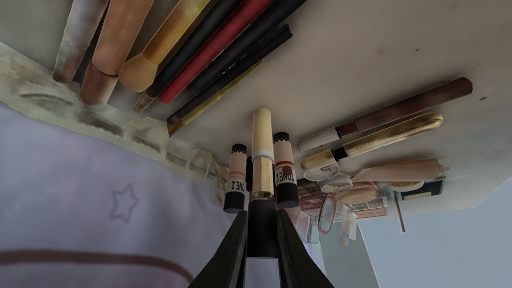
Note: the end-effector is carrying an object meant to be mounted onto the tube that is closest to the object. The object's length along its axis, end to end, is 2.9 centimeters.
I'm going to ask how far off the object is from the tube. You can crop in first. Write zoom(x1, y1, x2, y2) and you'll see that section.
zoom(210, 170, 310, 270)
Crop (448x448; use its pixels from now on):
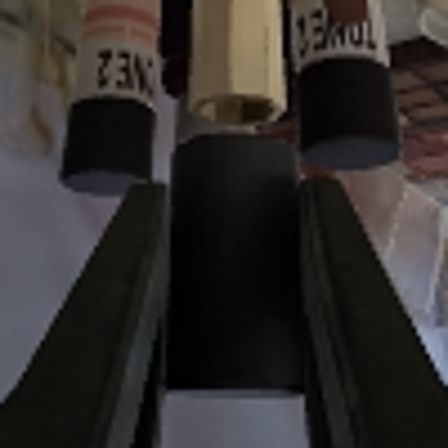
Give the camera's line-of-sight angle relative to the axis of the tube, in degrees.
70°
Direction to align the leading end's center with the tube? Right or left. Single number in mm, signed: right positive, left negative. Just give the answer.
+0.5
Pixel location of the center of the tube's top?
(237, 111)
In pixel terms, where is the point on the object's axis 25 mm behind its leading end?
(235, 355)
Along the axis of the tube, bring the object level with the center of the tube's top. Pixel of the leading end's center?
(234, 115)
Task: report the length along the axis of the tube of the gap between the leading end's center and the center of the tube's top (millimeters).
5.4 mm
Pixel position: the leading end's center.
(234, 152)
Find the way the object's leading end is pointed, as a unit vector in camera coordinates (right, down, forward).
[0.02, -0.79, 0.62]
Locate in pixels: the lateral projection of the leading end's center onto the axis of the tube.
(238, 148)
